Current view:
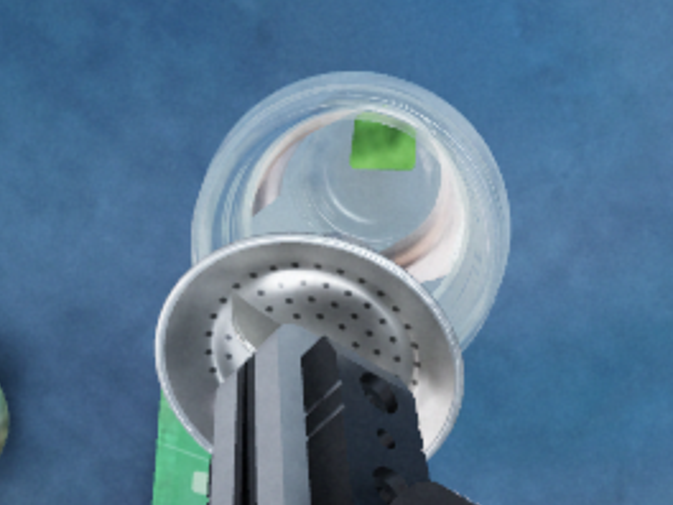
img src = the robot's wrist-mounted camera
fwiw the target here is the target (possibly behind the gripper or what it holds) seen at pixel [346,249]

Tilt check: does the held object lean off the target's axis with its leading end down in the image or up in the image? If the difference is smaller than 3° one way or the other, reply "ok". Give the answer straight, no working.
Up
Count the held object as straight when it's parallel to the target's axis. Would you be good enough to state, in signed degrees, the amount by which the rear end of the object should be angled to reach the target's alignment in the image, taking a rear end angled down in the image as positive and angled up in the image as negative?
-19°
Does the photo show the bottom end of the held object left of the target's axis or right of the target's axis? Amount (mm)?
Left, 1.5 mm
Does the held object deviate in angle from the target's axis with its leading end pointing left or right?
Right
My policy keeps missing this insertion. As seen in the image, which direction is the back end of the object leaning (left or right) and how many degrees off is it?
Left, 6 degrees
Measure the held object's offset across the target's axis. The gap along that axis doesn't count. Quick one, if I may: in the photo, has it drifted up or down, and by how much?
Down, 5.2 mm
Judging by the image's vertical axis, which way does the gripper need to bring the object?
Up
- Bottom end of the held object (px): (335, 284)
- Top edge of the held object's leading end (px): (331, 229)
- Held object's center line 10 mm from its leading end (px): (325, 315)
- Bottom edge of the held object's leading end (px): (339, 337)
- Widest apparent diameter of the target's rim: 279 px
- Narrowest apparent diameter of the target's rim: 274 px
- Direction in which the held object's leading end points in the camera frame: [0.15, -0.49, 0.86]
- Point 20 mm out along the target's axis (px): (339, 267)
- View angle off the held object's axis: 31°
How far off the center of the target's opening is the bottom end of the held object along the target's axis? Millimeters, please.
Can't tell exactly when looking along the axis: roughly 3 to 22 mm. A look from the side would help.
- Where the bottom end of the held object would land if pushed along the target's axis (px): (337, 278)
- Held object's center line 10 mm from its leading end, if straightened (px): (331, 295)
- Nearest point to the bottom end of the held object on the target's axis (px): (344, 254)
